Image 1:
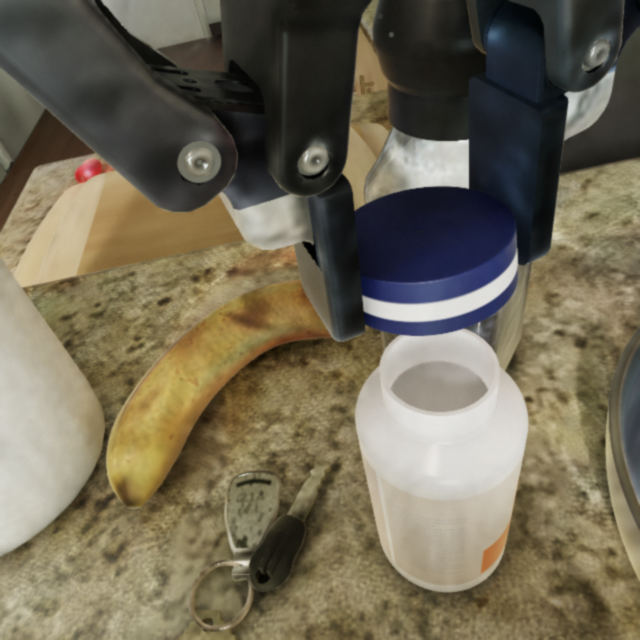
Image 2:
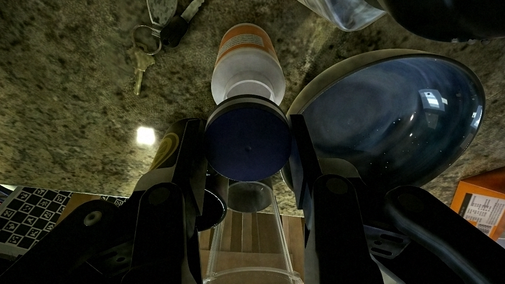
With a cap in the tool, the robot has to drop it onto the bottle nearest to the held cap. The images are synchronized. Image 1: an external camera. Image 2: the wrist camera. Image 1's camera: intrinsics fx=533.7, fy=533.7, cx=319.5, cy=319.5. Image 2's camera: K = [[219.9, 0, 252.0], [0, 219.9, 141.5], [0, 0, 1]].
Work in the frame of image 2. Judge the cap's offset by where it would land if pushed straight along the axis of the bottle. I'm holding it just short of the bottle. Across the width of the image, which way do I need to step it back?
To the right.

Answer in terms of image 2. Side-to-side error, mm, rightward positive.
-1.7 mm

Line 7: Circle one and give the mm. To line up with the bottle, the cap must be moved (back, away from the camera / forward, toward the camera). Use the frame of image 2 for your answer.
Back, away from the camera, 2.1 mm

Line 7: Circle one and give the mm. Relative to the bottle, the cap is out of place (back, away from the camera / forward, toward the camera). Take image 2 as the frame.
Forward, toward the camera, 2.1 mm

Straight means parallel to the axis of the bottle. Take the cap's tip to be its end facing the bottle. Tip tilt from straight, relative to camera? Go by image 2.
6° away from the camera.
